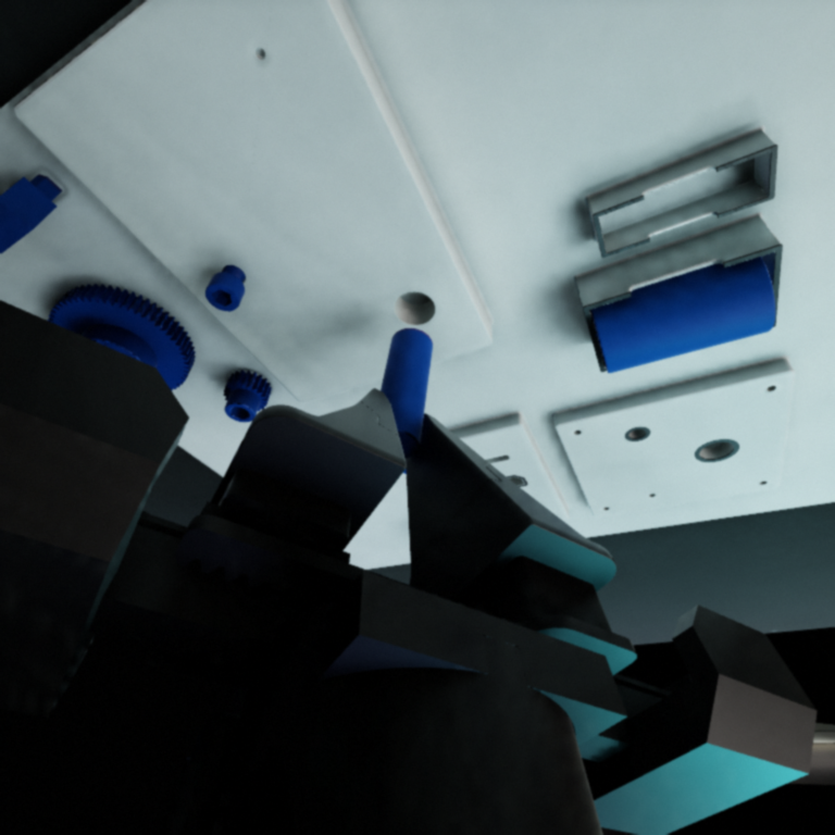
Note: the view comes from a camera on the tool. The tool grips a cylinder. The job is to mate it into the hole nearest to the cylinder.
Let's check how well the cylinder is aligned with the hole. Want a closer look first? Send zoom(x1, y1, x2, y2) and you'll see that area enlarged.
zoom(310, 260, 510, 460)
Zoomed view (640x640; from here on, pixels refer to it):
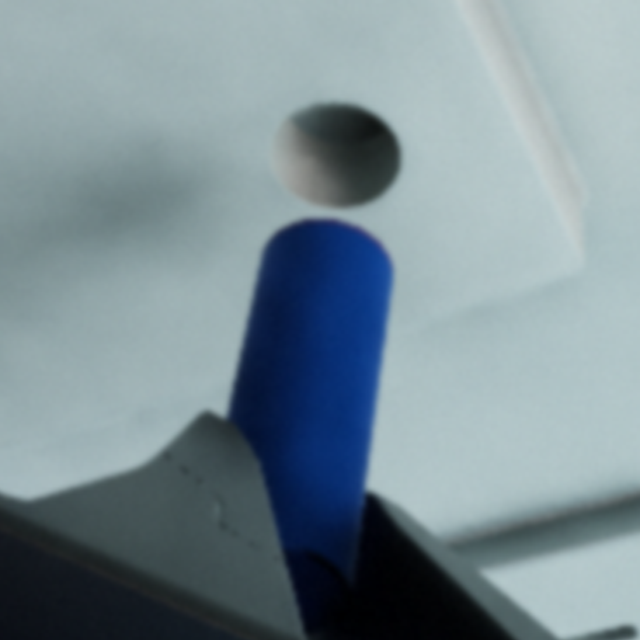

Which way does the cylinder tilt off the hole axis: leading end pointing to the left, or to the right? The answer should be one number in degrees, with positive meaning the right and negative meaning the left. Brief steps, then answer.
Leading end at [327, 268]
30 mm back along its center line: [295, 452]
If it were straight, that would be at [310, 456]
The difference has a component of 15.5 px to the left
At about 9.26 px/mm, that's 15.5 / 9.26 = 1.7 mm
Its back end leans asin(1.7 / 30) = 3° that way, so its leading end points to the right
Final answer: 3

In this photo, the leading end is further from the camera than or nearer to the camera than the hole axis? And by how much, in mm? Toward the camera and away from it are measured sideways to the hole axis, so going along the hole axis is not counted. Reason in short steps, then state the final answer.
Leading end at [327, 268], hole at [335, 157]
Gap along the axis ≈ 21.2 mm
Pushed straight in, it lands at [337, 156]
Its miss has a component of 1.5 px nearer to the camera
Scale that way ≈ 6.23 px/mm
Offset = 1.5 / 6.23 = 0.2 mm
Final answer: 0.2 mm nearer
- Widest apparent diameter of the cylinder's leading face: 134 px
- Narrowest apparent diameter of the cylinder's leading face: 101 px
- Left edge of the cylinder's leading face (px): [261, 259]
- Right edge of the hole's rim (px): [400, 164]
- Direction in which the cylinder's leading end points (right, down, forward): [0.11, -0.76, 0.64]
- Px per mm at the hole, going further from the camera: 6.2
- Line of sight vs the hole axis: 38 degrees
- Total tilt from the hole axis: 3 degrees
